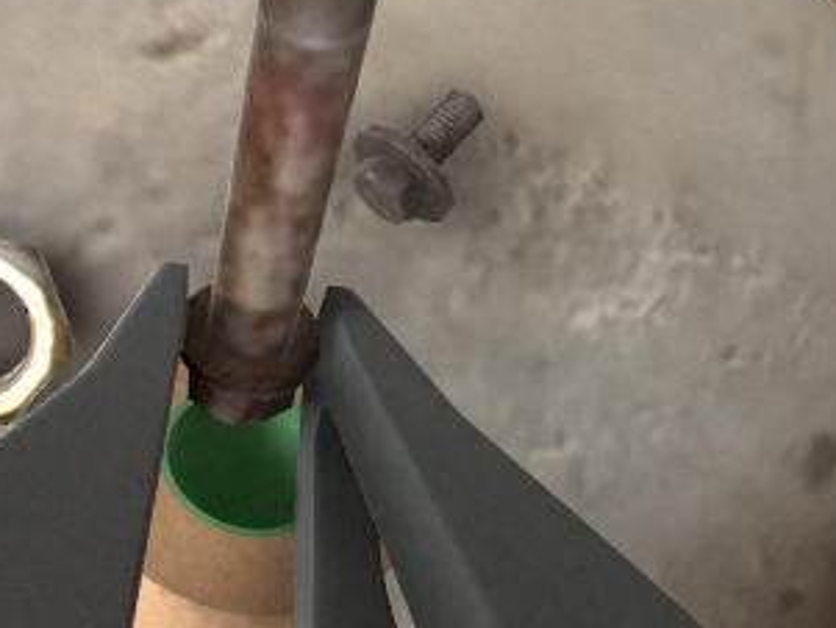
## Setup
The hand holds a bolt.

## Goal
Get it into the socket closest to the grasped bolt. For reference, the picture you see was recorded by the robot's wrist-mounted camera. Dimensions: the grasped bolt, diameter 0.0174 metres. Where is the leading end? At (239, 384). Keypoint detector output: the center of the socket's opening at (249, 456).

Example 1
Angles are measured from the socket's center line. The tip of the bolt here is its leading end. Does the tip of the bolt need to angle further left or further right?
Further left
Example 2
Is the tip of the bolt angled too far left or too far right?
Too far right
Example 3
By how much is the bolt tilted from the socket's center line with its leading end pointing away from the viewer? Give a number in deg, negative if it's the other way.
1
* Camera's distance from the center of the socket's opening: 13.2 cm
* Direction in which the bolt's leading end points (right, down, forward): [-0.10, 0.63, 0.77]
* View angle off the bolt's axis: 39°
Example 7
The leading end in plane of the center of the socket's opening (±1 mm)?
No
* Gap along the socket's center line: 14 mm
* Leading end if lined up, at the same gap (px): (272, 394)
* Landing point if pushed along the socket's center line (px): (218, 447)
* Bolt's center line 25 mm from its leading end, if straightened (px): (285, 239)
